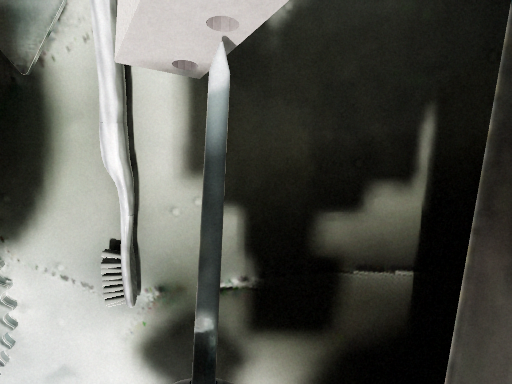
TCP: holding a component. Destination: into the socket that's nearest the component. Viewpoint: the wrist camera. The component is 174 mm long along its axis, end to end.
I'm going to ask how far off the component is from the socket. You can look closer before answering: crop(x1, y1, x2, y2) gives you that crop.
crop(140, 0, 320, 180)
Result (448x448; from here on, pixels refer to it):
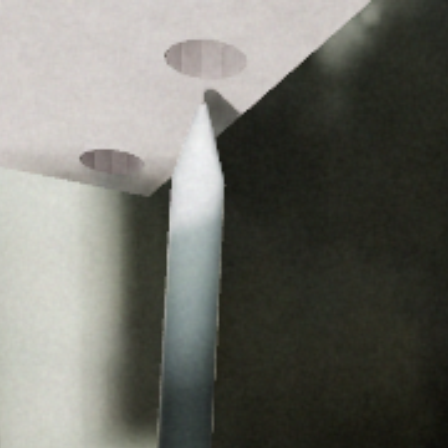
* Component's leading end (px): [202, 106]
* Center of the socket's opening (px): [206, 60]
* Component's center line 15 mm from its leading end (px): [195, 247]
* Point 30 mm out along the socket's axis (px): [194, 366]
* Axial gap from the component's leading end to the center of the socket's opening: 3.1 mm
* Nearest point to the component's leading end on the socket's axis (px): [205, 91]
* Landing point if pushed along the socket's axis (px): [203, 76]
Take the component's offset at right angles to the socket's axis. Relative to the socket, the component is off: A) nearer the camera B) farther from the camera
B
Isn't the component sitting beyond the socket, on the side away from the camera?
Yes
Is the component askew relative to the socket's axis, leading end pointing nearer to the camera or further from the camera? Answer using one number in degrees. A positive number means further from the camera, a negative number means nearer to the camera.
7
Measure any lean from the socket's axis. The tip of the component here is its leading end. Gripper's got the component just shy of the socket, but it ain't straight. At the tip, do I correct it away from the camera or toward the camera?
Toward
